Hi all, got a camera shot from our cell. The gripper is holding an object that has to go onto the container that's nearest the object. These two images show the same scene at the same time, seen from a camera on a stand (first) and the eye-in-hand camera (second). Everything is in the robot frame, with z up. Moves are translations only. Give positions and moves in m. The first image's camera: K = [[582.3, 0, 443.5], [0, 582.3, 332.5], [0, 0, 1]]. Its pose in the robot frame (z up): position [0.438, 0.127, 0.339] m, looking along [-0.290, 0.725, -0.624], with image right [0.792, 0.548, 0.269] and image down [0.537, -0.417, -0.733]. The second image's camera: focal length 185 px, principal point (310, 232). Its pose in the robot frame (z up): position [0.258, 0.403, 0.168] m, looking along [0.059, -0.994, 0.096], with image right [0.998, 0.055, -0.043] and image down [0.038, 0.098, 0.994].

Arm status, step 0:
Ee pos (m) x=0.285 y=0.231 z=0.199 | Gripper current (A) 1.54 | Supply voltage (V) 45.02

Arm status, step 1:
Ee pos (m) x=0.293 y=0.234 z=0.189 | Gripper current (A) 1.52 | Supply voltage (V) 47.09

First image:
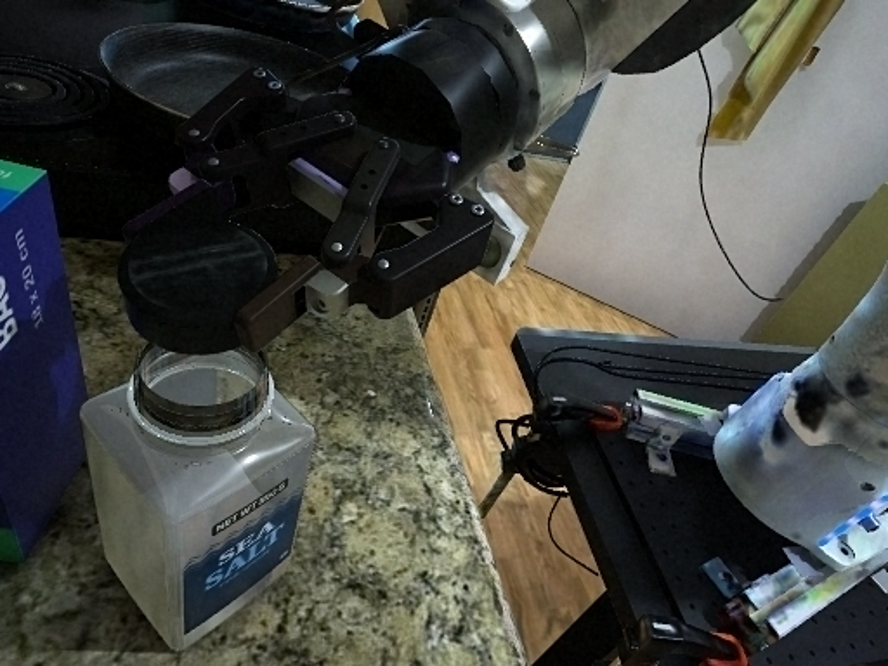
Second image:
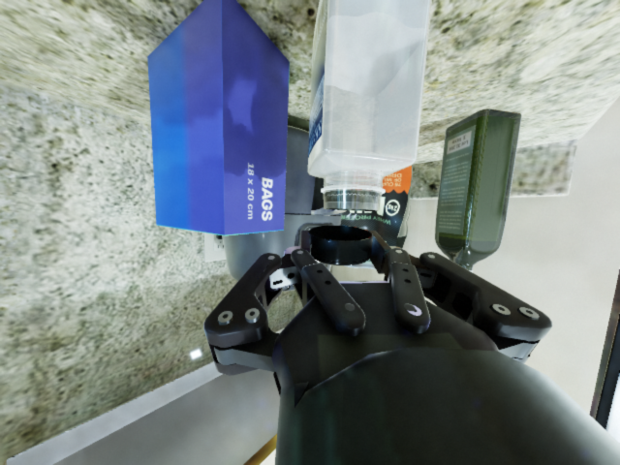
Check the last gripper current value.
1.52 A

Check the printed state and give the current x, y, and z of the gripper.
x=0.293 y=0.234 z=0.189

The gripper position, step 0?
x=0.285 y=0.231 z=0.199
